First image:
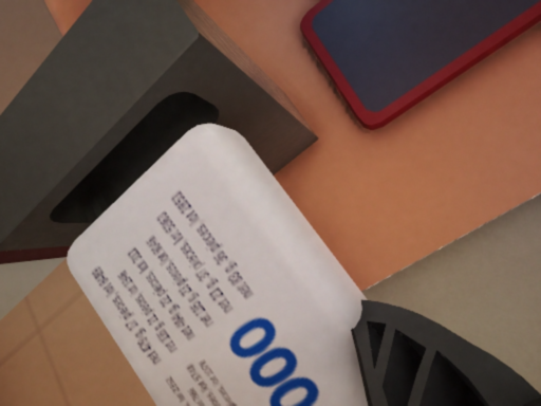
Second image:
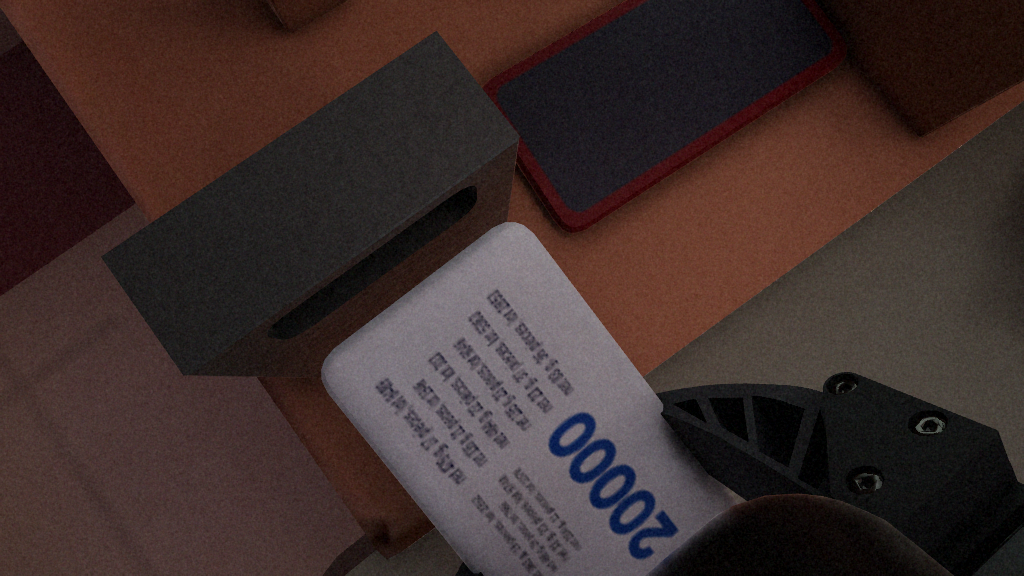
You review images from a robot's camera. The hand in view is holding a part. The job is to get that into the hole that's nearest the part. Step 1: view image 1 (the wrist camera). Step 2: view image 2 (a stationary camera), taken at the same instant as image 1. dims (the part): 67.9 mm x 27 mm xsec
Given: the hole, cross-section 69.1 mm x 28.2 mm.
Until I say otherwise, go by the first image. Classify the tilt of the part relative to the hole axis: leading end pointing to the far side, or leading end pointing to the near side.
Near side
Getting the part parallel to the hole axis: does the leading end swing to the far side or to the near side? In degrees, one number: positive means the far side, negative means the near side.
7
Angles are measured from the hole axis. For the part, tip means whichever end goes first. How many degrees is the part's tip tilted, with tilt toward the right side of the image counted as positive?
-6°
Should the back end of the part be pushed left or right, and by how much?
Left, 6°
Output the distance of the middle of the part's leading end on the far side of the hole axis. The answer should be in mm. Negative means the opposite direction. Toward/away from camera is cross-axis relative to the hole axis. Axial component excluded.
-7.9
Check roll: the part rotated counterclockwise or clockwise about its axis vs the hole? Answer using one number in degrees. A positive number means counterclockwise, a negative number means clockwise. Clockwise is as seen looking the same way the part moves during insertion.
0
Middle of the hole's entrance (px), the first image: [135, 166]
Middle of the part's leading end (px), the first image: [145, 186]
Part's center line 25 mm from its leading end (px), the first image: [190, 250]
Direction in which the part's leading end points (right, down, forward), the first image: [-0.60, -0.79, 0.12]
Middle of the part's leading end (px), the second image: [414, 287]
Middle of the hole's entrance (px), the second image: [378, 264]
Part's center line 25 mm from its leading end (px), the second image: [471, 360]
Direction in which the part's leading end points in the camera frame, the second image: [-0.61, -0.79, -0.07]
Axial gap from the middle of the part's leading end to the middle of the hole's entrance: 12.7 mm
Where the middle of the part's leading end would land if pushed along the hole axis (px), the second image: [387, 250]
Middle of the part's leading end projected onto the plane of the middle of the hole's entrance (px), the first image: [128, 155]
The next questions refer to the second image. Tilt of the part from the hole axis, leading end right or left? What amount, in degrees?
1 degree left
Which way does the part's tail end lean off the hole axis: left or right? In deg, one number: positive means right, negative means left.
1
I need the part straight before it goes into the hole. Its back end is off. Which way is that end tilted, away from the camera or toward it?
Away from the camera.
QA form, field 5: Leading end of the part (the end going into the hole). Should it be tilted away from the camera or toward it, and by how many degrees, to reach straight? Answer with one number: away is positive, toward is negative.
9°
